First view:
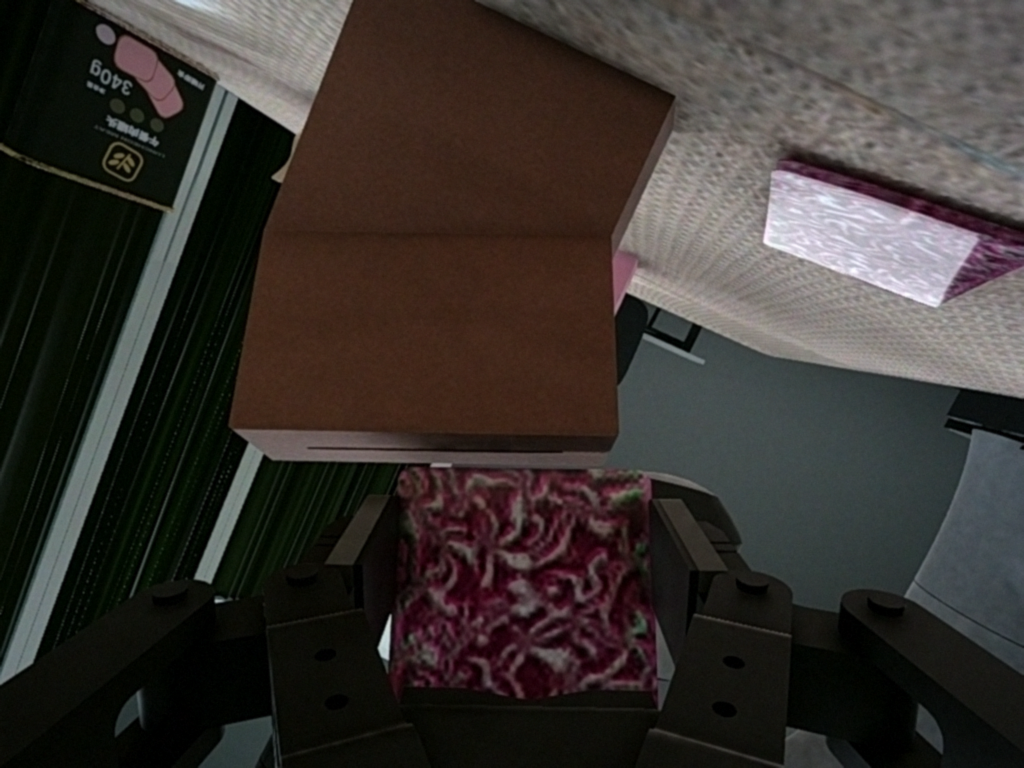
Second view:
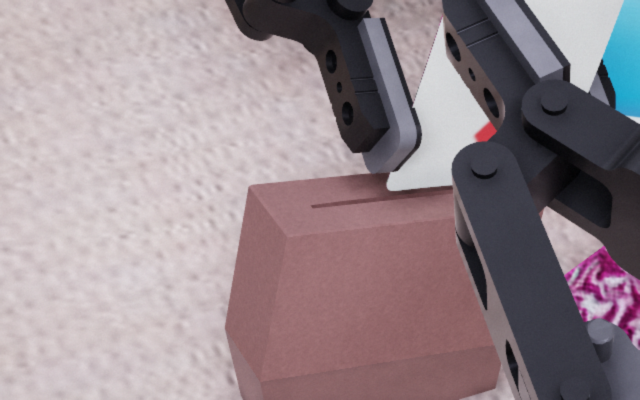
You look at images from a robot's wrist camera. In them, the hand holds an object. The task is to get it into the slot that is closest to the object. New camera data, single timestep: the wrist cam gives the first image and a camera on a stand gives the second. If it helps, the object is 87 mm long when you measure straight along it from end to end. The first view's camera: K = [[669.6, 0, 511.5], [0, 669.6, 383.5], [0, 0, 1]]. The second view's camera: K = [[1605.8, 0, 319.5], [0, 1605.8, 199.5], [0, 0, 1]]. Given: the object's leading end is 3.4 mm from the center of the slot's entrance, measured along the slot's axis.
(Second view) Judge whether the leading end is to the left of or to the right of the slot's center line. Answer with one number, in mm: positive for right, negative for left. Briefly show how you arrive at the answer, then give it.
Leading end at (471, 182), slot at (404, 196)
Gap along the axis ≈ 3.4 mm
Pushed straight in, it lands at (469, 193)
Its miss has a component of 62.3 px right
Scale that way ≈ 3.57 px/mm
Offset = 62.3 / 3.57 = 17.5 mm
Final answer: 17.5
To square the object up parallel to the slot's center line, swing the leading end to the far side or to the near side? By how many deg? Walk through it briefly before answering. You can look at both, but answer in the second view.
If it were straight, the object would be seen about 61° from end-on
It's seen about 56° from end-on
Its rear end leans 61 - 56 = 5° to the near side, so its leading end points to the far side
Final answer: 5° to the near side
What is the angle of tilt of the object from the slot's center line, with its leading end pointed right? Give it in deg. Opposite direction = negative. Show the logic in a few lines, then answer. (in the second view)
Leading end at (471, 182)
50 mm back along its center line: (524, 35)
If it were straight, that would be at (511, 22)
The difference has a component of 15.1 px right
At about 3.79 px/mm, that's 15.1 / 3.79 = 4.0 mm
Its rear end leans asin(4.0 / 50) = 5° that way, so its leading end points left
Final answer: -5
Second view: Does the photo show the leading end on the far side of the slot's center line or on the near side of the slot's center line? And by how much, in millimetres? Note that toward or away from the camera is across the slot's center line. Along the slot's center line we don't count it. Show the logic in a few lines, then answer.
The second view: leading end at (471, 182), slot at (404, 196)
The first view: leading end at (524, 468), slot at (434, 450)
Let g be the gap along the axis, d the offset away from the second view's camera, and s the offset to the right in the second view
s ≈ 17.5 mm
In the second view it looks 8.0 mm out along the axis: 0.87 g + 0.49 d - 0.01 s = 8.0
In the first view it looks 3.0 mm out along the axis: 0.96 g - 0.23 d + 0.13 s = 3.0
Solving: g = 3.3 mm, d = 10.8 mm
Final answer: 10.8 mm to the far side
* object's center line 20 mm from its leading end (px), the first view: (523, 559)
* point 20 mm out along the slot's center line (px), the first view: (428, 540)
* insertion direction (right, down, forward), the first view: [0.02, -0.93, 0.36]
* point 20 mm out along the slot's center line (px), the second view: (418, 134)
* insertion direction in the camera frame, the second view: [-0.17, 0.85, 0.51]
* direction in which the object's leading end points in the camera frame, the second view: [-0.22, 0.77, 0.59]
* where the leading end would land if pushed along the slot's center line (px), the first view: (524, 453)
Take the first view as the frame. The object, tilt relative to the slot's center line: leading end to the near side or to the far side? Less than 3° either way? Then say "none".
near side
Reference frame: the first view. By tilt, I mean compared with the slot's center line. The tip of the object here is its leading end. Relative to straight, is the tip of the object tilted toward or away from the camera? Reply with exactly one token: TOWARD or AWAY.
TOWARD
